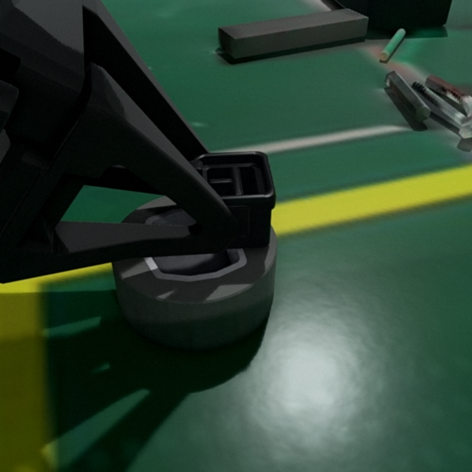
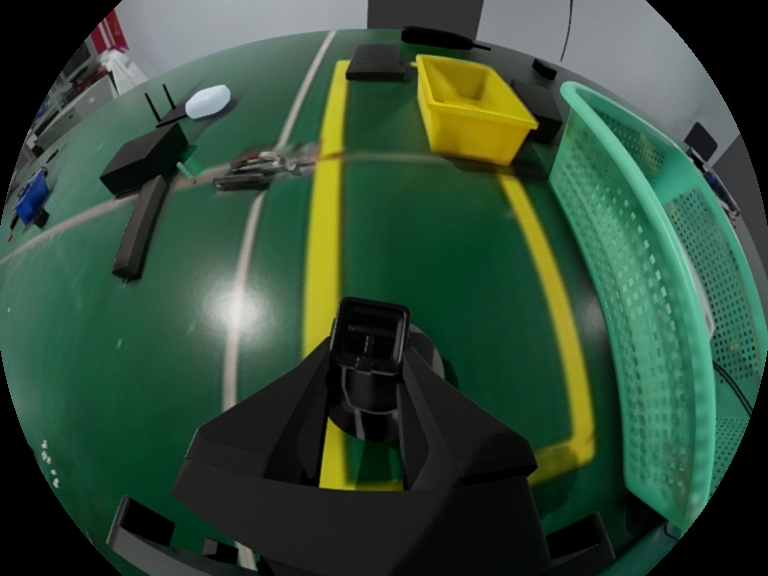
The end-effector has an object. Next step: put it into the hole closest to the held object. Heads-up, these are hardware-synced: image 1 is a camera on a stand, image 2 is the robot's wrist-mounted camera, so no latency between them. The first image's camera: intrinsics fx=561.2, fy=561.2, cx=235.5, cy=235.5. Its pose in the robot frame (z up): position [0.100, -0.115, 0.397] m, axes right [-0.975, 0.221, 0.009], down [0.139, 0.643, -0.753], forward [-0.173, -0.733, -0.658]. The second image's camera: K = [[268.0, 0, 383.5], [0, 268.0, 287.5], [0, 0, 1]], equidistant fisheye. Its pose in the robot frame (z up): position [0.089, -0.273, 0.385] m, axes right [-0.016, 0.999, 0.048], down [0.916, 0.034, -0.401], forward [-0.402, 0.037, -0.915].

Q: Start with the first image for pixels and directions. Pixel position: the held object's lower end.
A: (232, 226)
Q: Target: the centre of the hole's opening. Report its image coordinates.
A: (194, 240)
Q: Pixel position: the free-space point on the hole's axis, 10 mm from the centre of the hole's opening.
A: (193, 219)
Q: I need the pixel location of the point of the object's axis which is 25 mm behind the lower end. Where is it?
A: (232, 170)
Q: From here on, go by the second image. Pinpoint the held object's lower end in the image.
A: (371, 345)
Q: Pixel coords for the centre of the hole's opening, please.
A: (380, 377)
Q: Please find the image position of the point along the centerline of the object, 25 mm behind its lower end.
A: (370, 332)
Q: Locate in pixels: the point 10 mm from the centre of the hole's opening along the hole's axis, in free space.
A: (381, 375)
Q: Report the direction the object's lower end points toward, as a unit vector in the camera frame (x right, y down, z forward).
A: [-0.03, 0.40, 0.92]
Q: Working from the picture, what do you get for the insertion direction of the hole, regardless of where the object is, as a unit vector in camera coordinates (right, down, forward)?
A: [-0.05, 0.40, 0.91]
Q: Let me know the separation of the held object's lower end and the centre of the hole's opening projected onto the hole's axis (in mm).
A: 0 mm
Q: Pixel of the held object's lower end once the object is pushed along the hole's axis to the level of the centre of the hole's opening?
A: (371, 345)
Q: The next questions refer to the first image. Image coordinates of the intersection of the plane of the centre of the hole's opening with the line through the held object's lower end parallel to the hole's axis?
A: (232, 226)
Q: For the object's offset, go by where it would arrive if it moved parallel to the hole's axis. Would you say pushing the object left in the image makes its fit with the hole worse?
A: No
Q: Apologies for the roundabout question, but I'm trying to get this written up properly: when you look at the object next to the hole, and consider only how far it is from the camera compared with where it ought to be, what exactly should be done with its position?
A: Move it closer to the camera
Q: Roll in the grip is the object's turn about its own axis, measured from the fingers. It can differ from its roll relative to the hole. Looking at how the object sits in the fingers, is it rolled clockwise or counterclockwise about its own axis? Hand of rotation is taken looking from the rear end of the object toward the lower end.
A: clockwise
